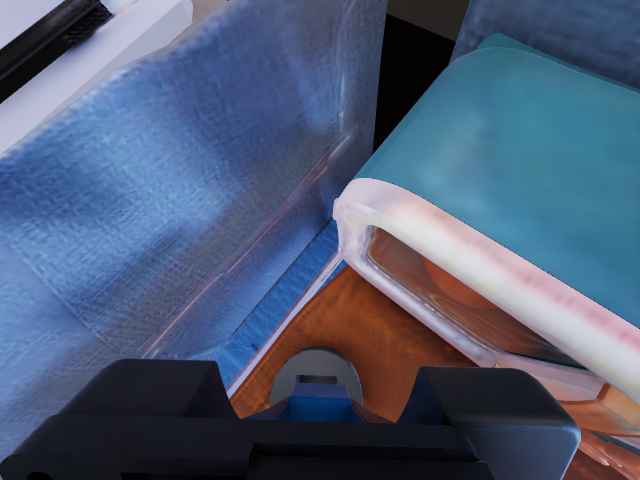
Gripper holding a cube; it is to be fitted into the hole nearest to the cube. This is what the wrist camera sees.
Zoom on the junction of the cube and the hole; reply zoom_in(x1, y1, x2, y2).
zoom_in(260, 340, 390, 470)
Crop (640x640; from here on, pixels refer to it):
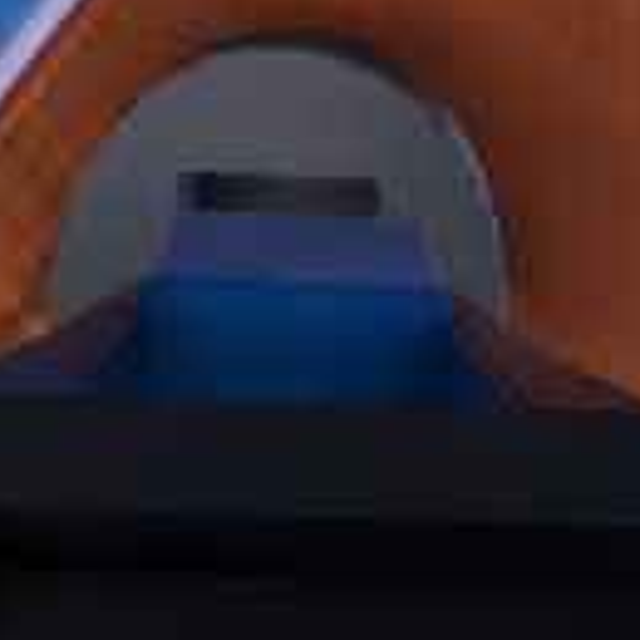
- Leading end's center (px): [293, 360]
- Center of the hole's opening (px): [274, 292]
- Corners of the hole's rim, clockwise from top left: [176, 171], [378, 178], [379, 419], [167, 408]
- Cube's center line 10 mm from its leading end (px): [292, 391]
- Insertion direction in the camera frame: [0.09, 0.27, 0.96]
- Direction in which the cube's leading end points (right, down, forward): [0.01, 0.29, 0.96]
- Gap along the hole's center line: 42.4 mm
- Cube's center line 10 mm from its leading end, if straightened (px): [284, 393]
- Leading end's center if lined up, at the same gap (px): [236, 404]
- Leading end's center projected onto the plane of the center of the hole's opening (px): [319, 258]
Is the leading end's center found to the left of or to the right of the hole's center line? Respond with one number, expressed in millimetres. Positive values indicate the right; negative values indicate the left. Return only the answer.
6.4
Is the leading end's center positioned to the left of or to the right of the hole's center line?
Right
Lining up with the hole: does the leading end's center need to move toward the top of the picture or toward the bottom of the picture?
Down
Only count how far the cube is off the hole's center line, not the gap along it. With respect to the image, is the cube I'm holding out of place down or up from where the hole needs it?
up
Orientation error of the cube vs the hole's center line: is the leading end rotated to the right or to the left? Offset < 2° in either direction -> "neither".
Left
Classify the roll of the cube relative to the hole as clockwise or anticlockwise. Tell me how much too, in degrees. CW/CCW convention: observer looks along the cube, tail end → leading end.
2° clockwise
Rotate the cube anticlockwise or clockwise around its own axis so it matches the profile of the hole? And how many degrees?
2° anticlockwise
